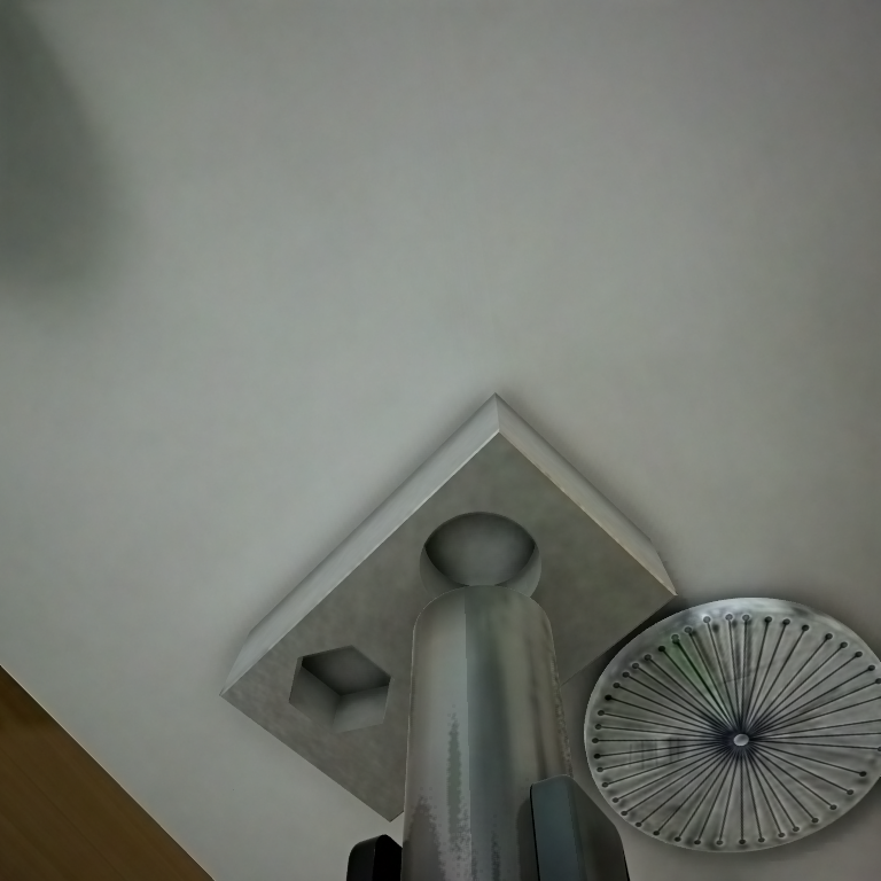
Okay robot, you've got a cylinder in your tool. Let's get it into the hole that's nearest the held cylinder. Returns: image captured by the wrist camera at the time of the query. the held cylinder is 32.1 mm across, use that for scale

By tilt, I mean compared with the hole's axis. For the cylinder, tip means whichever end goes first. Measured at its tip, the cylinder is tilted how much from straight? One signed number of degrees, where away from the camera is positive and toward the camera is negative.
-13°
